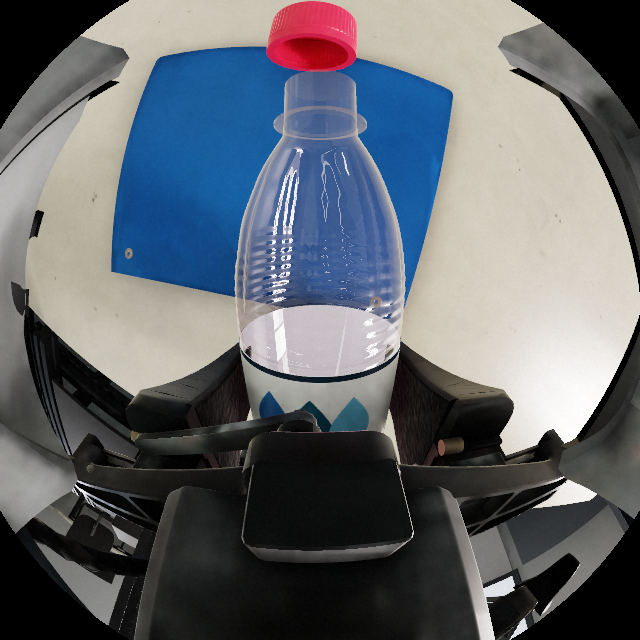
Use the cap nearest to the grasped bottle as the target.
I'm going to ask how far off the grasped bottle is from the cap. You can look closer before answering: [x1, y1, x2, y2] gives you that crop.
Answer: [210, 0, 530, 320]
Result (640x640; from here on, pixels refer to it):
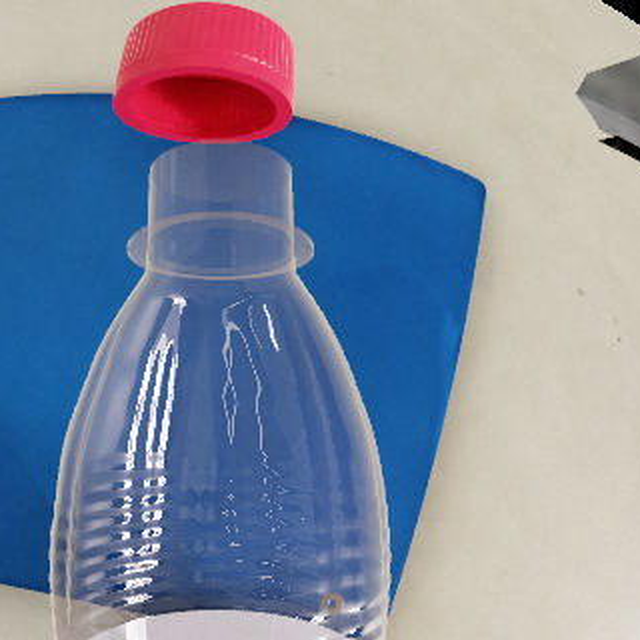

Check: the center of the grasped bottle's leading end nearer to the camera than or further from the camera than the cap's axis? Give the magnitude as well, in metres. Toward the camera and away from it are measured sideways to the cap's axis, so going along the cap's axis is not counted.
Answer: Further, 0.0032 m

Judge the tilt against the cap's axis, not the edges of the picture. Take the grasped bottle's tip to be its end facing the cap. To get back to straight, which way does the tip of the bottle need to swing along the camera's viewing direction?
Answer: Toward the camera

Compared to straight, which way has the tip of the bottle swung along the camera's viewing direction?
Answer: Away from the camera

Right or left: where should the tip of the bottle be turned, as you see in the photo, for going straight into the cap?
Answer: right

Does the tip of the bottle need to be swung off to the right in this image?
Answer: Yes.

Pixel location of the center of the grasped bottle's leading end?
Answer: (220, 173)

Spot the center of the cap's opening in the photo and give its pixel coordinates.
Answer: (202, 109)

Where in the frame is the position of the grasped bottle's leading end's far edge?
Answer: (217, 201)

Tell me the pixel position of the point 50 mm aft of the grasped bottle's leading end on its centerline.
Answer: (219, 427)

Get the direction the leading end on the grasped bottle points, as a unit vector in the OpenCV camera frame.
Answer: [0.00, -0.93, -0.38]

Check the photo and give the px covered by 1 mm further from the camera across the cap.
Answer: 2.4

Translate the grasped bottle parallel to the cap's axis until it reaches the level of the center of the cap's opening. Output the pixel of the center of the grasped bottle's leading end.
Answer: (226, 118)

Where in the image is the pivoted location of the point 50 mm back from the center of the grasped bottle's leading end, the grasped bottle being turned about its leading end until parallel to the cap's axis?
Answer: (199, 426)
